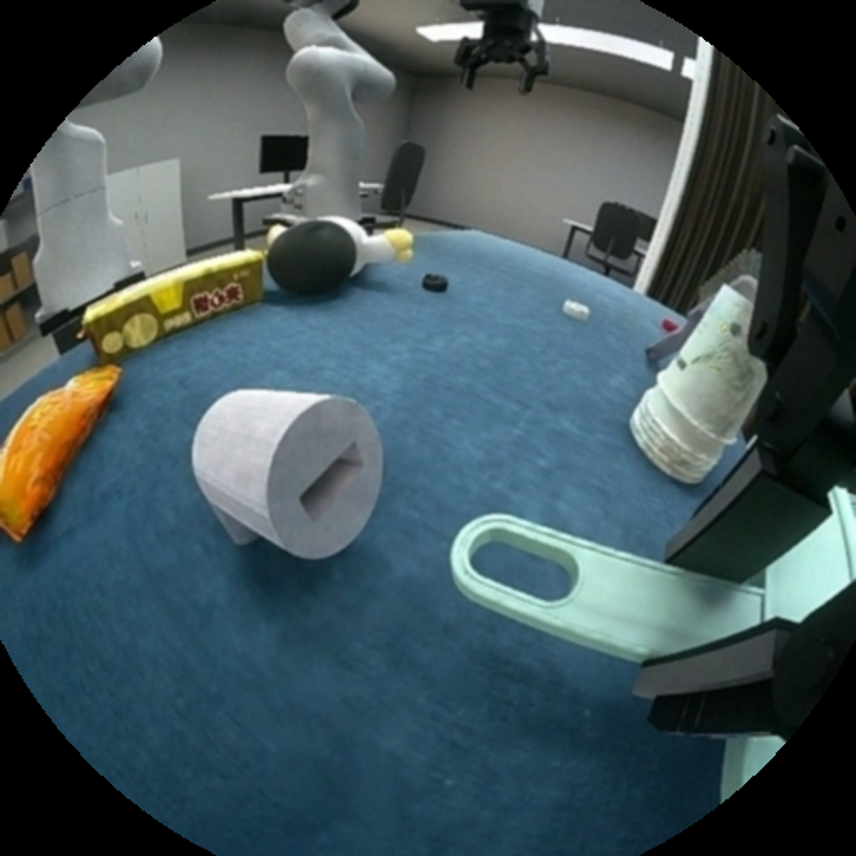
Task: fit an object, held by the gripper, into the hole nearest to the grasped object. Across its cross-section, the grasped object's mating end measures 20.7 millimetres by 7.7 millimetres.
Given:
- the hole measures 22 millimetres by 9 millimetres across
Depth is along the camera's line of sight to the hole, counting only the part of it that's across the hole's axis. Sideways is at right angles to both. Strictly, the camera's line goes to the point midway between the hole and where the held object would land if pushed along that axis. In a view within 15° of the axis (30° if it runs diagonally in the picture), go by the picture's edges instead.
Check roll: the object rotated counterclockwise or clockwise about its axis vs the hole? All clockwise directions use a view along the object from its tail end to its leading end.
counterclockwise

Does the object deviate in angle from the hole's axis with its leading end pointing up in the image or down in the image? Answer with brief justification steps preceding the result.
Leading end at (456,542)
50 mm back along its center line: (661,616)
If it were straight, that would be at (675,585)
The difference has a component of 33.8 px down in the image
At about 4.72 px/mm, that's 33.8 / 4.72 = 7.2 mm
Its tail end leans asin(7.2 / 50) = 8° that way, so its leading end points up in the image
Answer: up

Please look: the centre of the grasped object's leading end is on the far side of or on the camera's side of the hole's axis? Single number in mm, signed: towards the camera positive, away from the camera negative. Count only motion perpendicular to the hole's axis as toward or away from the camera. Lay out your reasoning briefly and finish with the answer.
Leading end at (456,542), hole at (334,481)
Gap along the axis ≈ 30.3 mm
Pushed straight in, it lands at (354,510)
Its miss has a component of 27.5 px away from the camera
Scale that way ≈ 2.45 px/mm
Offset = 27.5 / 2.45 = 11.2 mm
Answer: -11.2

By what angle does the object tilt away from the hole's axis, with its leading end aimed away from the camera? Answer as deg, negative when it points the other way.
-3
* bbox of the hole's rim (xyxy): [298, 440, 364, 524]
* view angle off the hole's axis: 48°
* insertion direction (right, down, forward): [-0.88, -0.12, 0.47]
